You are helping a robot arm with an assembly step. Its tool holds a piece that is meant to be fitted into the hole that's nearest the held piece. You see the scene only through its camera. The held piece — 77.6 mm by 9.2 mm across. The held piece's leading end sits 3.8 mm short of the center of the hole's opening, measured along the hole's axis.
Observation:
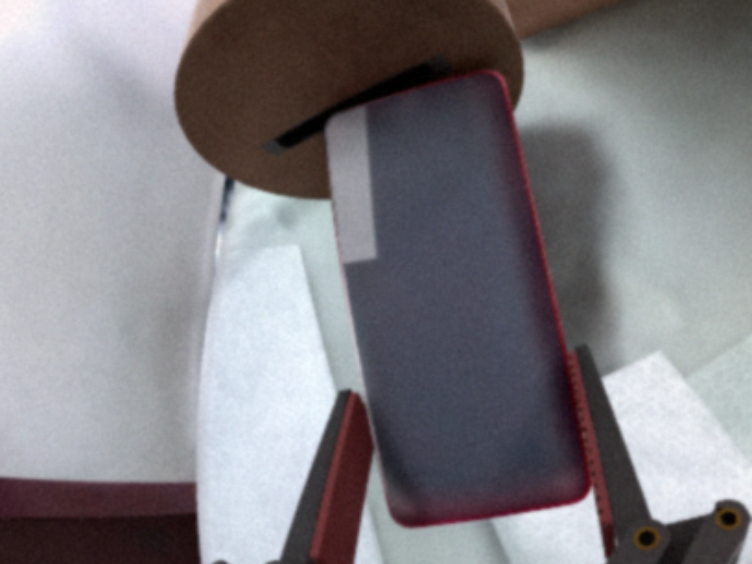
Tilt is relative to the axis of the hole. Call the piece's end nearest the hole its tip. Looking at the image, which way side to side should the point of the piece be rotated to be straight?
Right

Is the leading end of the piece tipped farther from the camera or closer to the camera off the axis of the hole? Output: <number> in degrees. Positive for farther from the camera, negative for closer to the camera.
-12.2

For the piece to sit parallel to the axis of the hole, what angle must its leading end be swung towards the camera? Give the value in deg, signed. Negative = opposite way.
-12.2

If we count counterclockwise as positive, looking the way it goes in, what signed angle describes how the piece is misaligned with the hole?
-10.5°

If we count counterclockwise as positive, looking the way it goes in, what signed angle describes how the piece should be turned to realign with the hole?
10.5°

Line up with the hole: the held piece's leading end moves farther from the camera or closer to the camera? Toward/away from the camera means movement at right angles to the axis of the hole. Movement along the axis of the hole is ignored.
Farther

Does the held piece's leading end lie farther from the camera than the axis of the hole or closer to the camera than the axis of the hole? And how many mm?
8.0 mm closer

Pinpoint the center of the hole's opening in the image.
(350, 107)

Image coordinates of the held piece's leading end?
(410, 94)

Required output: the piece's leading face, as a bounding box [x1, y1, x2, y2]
[328, 67, 495, 122]

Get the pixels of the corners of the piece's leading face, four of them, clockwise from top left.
(328, 113), (492, 67), (495, 78), (337, 122)

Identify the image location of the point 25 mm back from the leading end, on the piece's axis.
(419, 146)

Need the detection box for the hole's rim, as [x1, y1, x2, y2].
[273, 62, 436, 149]

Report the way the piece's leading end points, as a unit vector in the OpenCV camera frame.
[-0.20, -0.98, 0.07]

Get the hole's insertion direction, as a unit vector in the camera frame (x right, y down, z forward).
[-0.19, -0.94, 0.28]

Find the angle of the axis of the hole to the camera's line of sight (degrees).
47.5

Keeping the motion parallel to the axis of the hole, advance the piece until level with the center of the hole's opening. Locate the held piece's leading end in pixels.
(409, 87)
